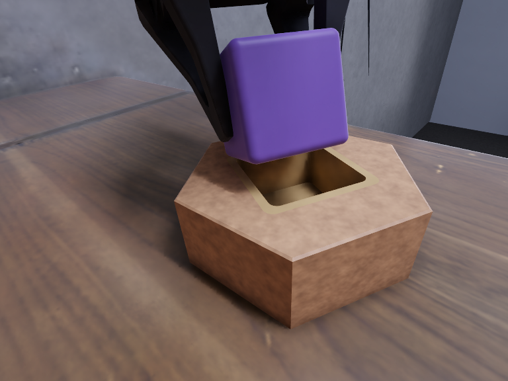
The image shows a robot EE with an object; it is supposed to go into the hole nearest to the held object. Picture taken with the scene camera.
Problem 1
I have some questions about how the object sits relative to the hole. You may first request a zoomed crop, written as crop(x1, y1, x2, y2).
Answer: crop(150, 10, 400, 260)
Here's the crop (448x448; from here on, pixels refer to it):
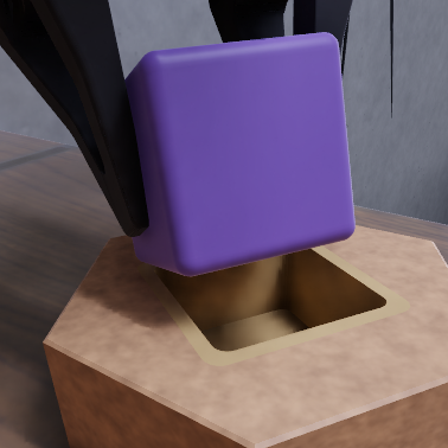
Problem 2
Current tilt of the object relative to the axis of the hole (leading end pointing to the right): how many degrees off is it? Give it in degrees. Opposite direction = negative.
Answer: 9
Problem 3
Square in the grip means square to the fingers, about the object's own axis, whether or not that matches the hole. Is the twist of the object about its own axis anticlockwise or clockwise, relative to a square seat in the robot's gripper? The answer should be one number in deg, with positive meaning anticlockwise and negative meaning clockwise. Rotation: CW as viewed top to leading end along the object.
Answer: 1
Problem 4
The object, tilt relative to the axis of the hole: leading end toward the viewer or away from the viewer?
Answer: toward
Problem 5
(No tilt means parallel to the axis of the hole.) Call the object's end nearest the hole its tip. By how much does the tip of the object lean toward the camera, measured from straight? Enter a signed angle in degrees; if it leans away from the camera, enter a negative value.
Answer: 17°
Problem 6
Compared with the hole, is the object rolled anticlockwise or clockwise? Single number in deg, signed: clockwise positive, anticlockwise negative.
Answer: 1
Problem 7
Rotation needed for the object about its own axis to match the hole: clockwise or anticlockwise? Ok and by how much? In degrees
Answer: 1° anticlockwise
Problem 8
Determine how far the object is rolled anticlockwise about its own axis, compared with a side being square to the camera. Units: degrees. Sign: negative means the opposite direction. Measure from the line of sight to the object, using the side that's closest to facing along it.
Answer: 23
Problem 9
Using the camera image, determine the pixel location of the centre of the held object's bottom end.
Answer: (236, 252)
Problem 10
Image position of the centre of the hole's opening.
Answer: (261, 284)
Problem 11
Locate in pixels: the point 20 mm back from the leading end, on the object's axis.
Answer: (223, 168)
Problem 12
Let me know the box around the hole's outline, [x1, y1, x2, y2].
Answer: [150, 235, 393, 355]
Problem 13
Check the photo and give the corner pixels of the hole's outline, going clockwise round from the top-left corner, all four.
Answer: (150, 267), (291, 235), (393, 304), (219, 355)
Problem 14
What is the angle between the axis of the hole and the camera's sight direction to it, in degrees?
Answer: 61
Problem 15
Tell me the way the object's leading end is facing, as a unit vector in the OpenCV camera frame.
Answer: [0.18, 0.95, 0.26]
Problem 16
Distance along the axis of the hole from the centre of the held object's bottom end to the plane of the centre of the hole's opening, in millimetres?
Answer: 8.1 mm
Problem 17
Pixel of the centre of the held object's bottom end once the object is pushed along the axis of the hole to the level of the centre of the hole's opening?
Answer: (236, 281)
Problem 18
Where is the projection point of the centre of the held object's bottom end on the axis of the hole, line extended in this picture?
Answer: (262, 254)
